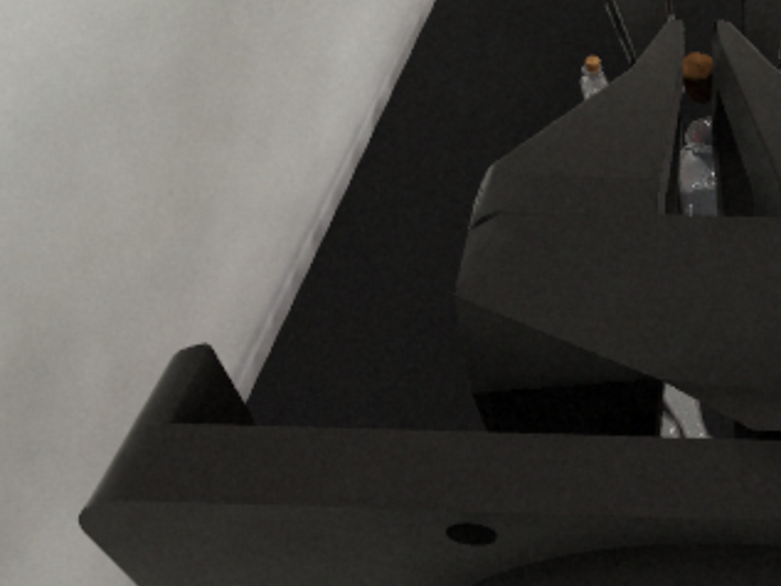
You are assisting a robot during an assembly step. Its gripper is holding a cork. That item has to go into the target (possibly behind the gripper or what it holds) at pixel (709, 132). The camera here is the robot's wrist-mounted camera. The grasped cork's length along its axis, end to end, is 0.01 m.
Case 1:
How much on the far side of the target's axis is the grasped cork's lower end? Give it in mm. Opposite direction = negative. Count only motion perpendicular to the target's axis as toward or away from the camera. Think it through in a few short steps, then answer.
Lower end at (702, 95), target at (709, 132)
Gap along the axis ≈ 5.9 mm
Pushed straight in, it lands at (703, 115)
Its miss has a component of 17.2 px farther from the camera
Scale that way ≈ 3.26 px/mm
Offset = 17.2 / 3.26 = 5.3 mm
Answer: +5.3
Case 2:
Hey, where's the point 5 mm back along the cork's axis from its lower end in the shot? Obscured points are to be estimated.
(699, 80)
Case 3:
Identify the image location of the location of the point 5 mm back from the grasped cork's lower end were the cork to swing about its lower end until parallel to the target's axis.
(701, 77)
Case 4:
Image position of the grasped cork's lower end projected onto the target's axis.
(708, 112)
